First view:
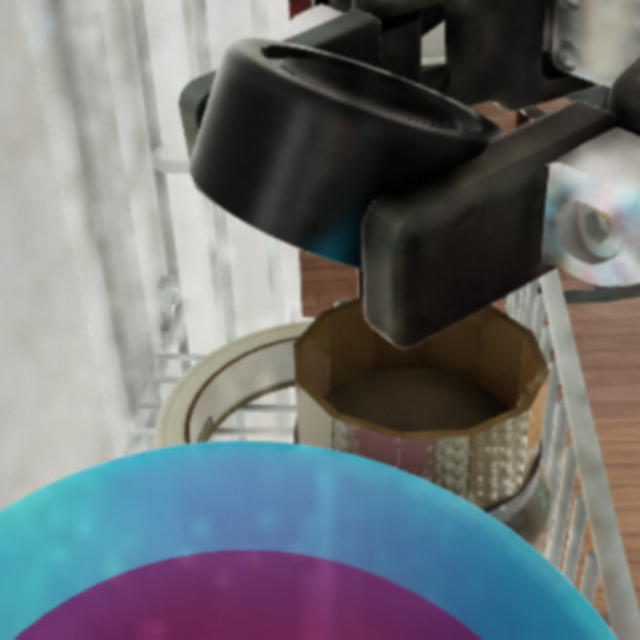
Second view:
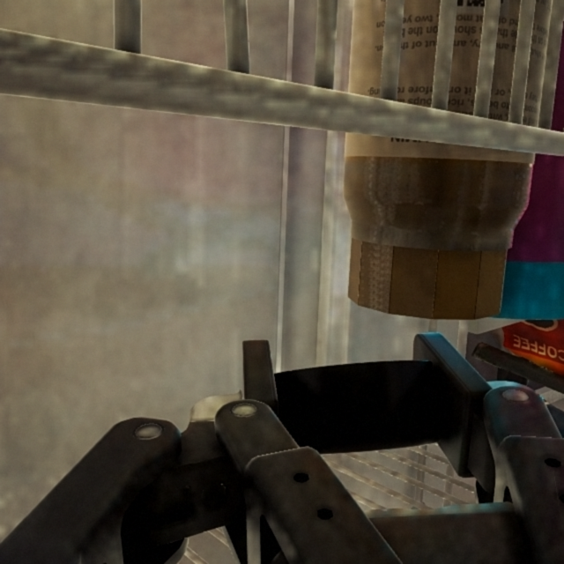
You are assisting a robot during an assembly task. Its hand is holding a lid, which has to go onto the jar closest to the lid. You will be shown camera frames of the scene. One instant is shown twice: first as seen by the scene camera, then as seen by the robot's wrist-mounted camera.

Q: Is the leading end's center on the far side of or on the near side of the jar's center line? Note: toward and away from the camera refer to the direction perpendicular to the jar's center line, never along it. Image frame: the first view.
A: Far side
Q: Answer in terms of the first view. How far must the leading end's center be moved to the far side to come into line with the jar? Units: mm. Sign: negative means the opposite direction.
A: -11.5
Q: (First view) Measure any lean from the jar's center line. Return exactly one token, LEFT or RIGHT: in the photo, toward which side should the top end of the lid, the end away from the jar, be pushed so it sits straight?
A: LEFT
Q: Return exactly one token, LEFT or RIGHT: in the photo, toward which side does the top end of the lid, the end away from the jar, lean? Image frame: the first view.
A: RIGHT
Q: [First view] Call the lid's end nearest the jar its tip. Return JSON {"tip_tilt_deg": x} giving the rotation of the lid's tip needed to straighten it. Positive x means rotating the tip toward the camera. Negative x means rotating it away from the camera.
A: {"tip_tilt_deg": -12}
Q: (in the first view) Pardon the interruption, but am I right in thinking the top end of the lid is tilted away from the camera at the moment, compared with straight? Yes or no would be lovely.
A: Yes
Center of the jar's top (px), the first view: [416, 356]
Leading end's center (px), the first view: [323, 209]
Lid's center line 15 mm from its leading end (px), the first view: [359, 116]
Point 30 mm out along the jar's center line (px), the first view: [421, 177]
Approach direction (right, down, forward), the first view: [0.12, 0.82, 0.55]
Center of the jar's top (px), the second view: [424, 302]
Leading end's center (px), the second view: [347, 370]
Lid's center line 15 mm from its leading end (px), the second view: [353, 429]
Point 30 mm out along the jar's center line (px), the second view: [413, 414]
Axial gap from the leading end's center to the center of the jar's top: 19.5 mm
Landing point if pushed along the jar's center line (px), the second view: [352, 297]
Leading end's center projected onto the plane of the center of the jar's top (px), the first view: [327, 313]
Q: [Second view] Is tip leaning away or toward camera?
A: away
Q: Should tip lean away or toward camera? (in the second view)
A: toward
